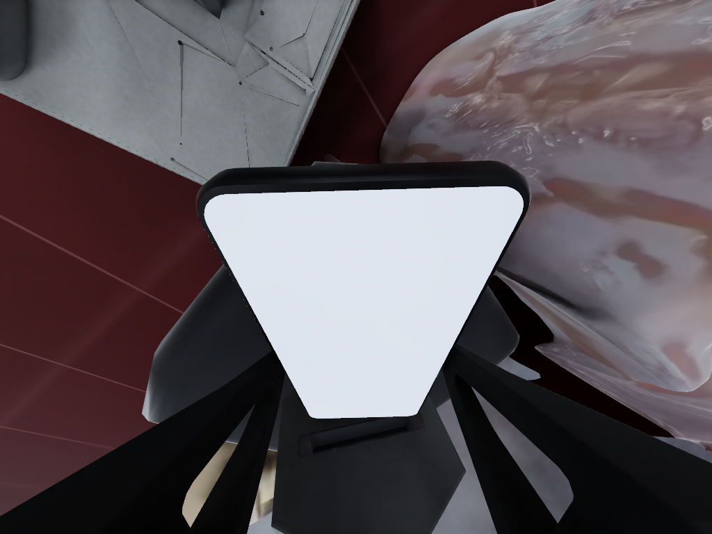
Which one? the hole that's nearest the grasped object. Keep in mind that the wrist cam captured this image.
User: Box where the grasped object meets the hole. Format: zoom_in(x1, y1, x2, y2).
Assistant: zoom_in(170, 90, 580, 500)
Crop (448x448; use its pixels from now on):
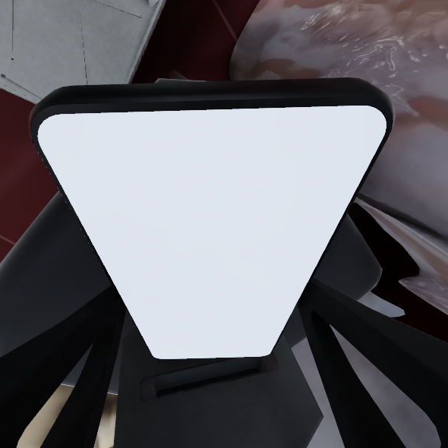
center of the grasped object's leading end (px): (211, 351)
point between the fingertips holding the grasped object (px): (210, 288)
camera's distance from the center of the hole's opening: 20.5 cm

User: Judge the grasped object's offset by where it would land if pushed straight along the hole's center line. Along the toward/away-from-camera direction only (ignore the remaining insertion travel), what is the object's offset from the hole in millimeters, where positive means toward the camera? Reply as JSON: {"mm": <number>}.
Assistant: {"mm": -2}

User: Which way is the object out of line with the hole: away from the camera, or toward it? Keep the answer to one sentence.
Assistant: It is out of line away from the camera.
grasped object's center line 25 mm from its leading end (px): (211, 337)

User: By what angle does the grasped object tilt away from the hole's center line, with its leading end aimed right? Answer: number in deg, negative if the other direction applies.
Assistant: 0

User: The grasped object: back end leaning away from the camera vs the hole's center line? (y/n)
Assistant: no

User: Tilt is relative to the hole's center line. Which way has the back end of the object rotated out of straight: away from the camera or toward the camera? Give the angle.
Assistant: Toward the camera, 12°
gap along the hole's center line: 23 mm
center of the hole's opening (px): (211, 373)
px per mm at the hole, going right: 1.5
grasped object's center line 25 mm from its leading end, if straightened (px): (211, 328)
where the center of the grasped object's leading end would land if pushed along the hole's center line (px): (211, 369)

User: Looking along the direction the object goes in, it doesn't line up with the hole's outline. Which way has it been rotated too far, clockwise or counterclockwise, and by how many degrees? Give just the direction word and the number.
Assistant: clockwise 10

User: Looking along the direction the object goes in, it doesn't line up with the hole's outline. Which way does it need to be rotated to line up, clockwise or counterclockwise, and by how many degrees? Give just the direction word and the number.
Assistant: counterclockwise 10
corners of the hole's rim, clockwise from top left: (152, 377), (261, 352), (268, 370), (152, 397)
